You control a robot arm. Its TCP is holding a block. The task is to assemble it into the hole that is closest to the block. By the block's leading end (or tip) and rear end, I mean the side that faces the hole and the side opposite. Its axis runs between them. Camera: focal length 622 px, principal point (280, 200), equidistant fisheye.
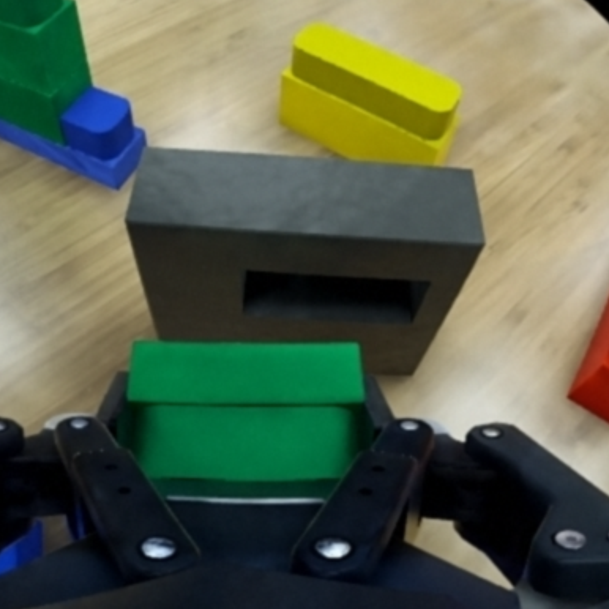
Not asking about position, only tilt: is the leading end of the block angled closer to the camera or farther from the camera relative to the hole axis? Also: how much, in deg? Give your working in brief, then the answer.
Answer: Leading end at (246, 370)
30 mm back along its center line: (245, 464)
If it were straight, that would be at (237, 468)
The difference has a component of 2.9 px closer to the camera
At about 0.89 px/mm, that's 2.9 / 0.89 = 3.3 mm
Its rear end leans asin(3.3 / 30) = 6° that way, so its leading end points farther from the camera
So: 6° farther

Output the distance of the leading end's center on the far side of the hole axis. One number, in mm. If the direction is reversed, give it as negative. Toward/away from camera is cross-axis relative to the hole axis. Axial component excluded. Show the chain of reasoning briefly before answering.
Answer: Leading end at (246, 370), hole at (332, 299)
Gap along the axis ≈ 36.3 mm
Pushed straight in, it lands at (255, 267)
Its miss has a component of 28.8 px closer to the camera
Scale that way ≈ 1.52 px/mm
Offset = 28.8 / 1.52 = 18.9 mm
So: -18.9

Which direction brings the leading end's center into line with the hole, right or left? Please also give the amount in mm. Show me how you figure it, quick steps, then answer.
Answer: Leading end at (246, 370), hole at (332, 299)
Gap along the axis ≈ 36.3 mm
Pushed straight in, it lands at (255, 267)
Its miss has a component of 78.8 px left
Scale that way ≈ 2.97 px/mm
Offset = 78.8 / 2.97 = 26.5 mm
So: 26.5 mm right

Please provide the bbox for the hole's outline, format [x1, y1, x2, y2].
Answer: [241, 269, 431, 324]

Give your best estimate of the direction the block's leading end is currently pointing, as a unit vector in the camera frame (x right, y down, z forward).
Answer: [-0.03, -0.71, 0.71]

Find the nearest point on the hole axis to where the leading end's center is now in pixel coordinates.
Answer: (331, 396)

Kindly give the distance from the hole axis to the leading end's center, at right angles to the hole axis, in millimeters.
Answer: 32.6

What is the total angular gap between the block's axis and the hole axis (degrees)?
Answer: 8
